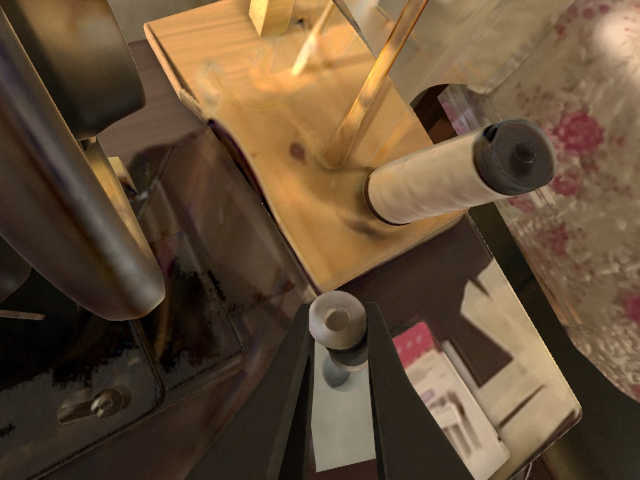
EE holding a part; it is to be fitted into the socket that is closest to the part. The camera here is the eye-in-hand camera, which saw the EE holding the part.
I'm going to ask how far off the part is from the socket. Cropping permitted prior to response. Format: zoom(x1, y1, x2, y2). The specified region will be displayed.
zoom(280, 230, 530, 480)
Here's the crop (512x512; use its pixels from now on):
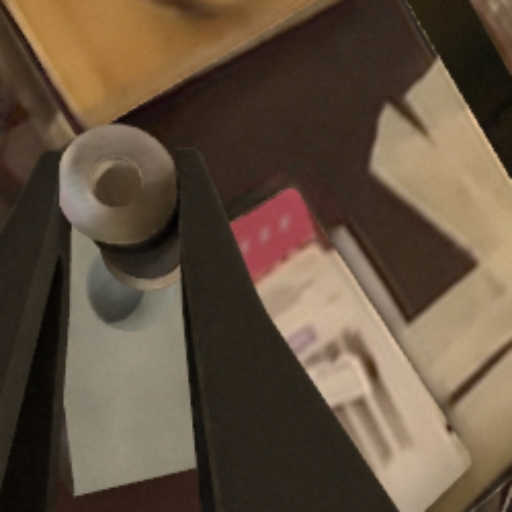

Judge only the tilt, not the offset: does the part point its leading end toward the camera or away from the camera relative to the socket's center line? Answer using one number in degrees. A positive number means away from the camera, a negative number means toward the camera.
22.6

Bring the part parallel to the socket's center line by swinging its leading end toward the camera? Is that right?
Yes

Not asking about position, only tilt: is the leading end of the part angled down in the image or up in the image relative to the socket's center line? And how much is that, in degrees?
6.2° down

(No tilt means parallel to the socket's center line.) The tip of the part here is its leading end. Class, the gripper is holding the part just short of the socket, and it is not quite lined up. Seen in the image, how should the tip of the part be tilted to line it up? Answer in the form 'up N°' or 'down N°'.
up 6.2°

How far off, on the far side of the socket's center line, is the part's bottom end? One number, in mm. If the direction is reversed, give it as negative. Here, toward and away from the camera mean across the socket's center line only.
-7

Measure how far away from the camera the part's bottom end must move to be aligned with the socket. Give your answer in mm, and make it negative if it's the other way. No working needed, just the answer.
7

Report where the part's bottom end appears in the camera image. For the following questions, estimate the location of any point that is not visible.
(147, 244)

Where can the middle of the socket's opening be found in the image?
(131, 283)

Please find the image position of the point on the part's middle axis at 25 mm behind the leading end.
(136, 225)

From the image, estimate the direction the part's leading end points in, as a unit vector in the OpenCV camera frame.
[0.16, 0.40, 0.90]

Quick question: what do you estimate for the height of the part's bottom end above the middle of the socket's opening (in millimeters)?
35

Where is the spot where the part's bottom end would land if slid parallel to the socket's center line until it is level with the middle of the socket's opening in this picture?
(106, 246)

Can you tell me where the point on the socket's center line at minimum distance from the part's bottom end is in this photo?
(177, 288)

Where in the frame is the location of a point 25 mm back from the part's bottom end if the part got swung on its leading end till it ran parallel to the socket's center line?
(188, 241)
